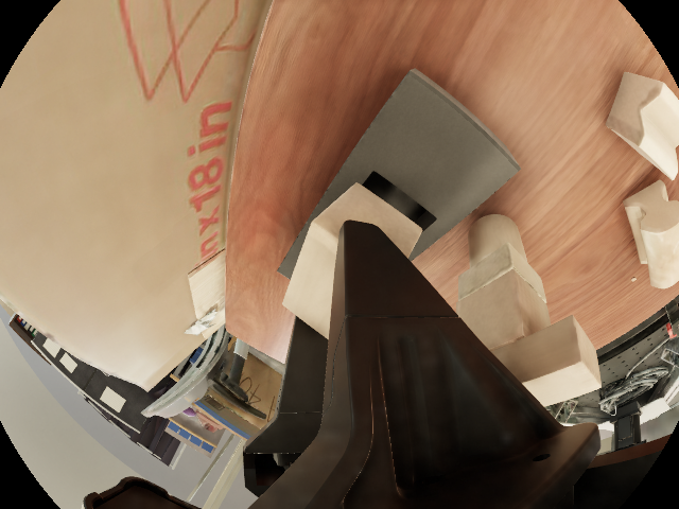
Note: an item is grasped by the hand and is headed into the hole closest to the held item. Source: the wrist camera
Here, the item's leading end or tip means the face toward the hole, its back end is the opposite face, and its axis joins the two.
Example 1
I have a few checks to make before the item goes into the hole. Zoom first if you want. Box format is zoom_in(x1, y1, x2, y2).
zoom_in(220, 130, 470, 380)
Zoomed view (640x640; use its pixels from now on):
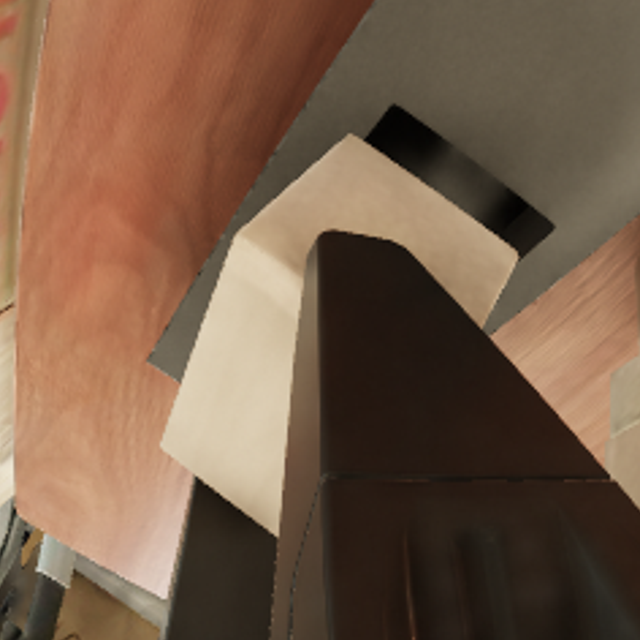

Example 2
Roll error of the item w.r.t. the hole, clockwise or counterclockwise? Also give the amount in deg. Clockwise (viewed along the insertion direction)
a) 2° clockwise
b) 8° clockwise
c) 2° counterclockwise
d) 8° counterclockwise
d

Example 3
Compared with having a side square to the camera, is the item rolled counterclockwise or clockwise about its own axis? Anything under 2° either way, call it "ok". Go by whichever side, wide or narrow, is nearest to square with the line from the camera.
Counterclockwise

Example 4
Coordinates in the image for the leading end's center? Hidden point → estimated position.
(355, 311)

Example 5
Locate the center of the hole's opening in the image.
(369, 281)

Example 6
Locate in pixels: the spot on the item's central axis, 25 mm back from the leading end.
(277, 410)

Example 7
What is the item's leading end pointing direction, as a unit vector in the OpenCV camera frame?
[0.50, -0.59, 0.63]

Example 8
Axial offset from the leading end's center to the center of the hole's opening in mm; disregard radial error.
8.4 mm

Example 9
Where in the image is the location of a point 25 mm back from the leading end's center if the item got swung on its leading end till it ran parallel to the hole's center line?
(308, 423)

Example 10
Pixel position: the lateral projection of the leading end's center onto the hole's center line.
(356, 311)

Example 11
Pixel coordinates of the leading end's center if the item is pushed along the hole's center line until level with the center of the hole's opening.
(367, 280)

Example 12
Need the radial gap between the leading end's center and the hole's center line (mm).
0.3 mm
